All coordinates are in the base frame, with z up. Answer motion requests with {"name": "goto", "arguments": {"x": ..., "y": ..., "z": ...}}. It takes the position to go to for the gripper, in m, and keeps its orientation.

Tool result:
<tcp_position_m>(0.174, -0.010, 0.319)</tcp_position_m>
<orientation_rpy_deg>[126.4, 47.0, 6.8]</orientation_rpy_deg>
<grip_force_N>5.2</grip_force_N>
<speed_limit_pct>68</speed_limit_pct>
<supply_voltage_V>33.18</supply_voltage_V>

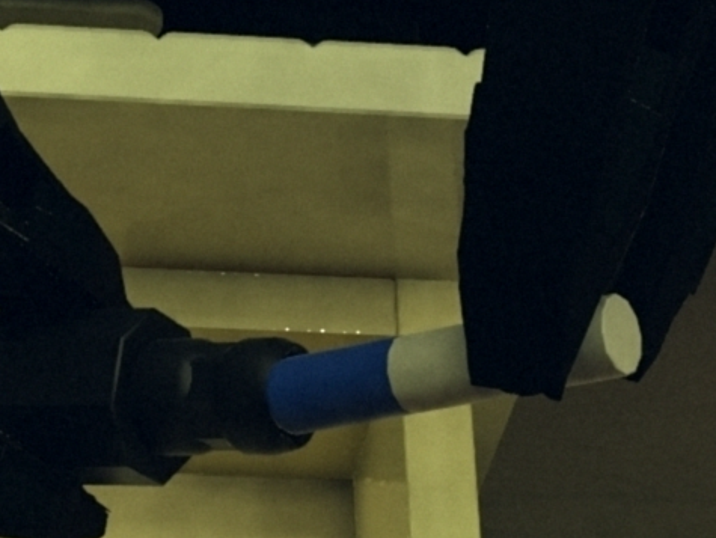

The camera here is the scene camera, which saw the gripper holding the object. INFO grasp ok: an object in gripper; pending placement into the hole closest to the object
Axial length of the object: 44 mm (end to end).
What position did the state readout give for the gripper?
(0.174, -0.010, 0.319)
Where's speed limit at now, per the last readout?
68%
